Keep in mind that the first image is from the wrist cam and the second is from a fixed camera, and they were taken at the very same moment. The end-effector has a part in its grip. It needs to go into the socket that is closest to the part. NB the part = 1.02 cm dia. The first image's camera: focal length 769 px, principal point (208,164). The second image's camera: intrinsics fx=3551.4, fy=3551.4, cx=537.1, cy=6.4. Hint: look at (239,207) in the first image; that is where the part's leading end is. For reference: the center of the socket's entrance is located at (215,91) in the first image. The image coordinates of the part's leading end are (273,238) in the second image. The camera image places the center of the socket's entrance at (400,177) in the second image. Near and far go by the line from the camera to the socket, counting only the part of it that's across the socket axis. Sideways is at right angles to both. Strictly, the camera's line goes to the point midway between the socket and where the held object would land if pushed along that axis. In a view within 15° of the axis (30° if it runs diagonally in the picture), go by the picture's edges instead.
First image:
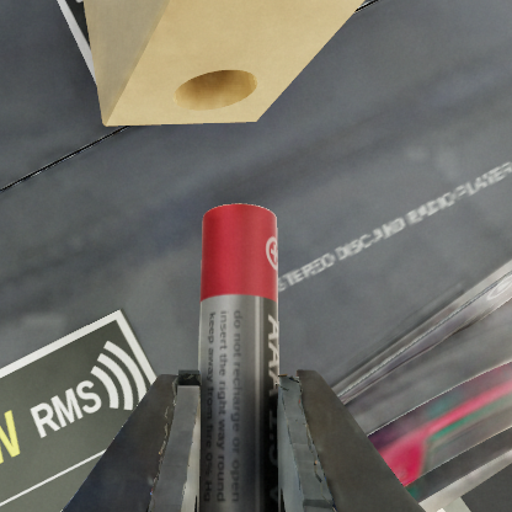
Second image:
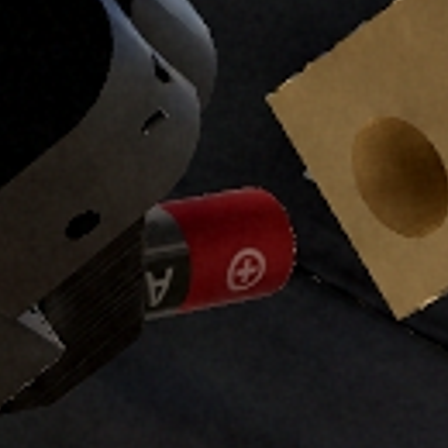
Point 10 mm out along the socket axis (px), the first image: (229,152)
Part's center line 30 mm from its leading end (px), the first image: (237,434)
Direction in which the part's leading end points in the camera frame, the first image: [0.03, -0.90, 0.43]
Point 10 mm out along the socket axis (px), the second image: (332,212)
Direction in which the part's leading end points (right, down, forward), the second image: [0.72, -0.10, 0.68]
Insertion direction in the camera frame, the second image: [0.62, -0.31, 0.72]
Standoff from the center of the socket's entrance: 19 mm
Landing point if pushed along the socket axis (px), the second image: (401,171)
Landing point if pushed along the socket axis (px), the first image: (214,89)
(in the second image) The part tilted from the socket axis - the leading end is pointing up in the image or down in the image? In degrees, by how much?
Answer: Down, 13 degrees
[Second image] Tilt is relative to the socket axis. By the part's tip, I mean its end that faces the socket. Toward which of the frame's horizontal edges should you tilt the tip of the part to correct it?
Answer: Toward the top edge
